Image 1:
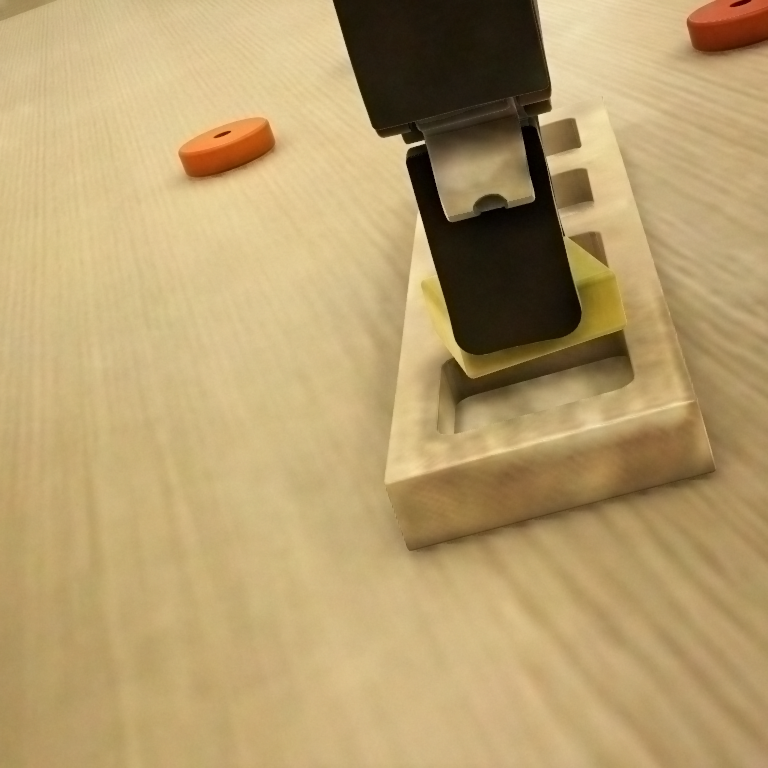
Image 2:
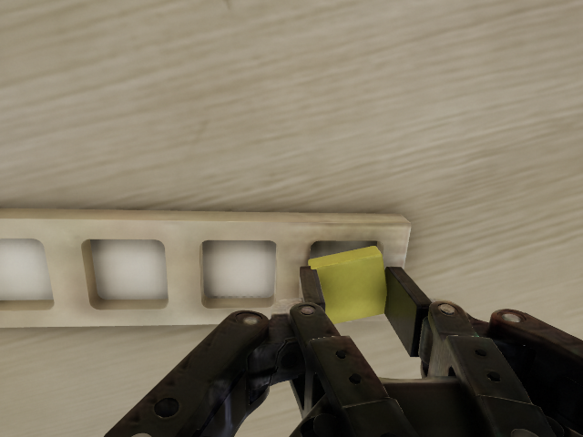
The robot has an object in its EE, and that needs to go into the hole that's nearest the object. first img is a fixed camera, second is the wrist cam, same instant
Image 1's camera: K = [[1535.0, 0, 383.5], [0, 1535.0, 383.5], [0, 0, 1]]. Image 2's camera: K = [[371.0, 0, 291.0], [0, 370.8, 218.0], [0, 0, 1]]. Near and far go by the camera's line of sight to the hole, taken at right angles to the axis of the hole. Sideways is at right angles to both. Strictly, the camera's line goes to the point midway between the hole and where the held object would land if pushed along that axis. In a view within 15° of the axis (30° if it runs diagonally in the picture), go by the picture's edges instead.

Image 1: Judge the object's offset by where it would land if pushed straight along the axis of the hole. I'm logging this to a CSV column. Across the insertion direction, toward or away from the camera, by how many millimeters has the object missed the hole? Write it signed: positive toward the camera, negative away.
-1
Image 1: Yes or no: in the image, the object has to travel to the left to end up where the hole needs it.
Yes
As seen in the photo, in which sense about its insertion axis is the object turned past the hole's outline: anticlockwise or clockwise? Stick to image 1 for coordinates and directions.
anticlockwise
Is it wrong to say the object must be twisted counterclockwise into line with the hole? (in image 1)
Yes
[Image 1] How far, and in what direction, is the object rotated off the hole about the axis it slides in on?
14 degrees counterclockwise
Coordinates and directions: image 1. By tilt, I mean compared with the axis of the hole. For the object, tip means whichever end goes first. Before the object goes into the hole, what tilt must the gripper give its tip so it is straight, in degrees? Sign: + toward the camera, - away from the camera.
-2°
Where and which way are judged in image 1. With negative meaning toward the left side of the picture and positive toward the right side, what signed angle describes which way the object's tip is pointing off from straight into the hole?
-2°
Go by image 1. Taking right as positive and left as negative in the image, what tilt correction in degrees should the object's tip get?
2°
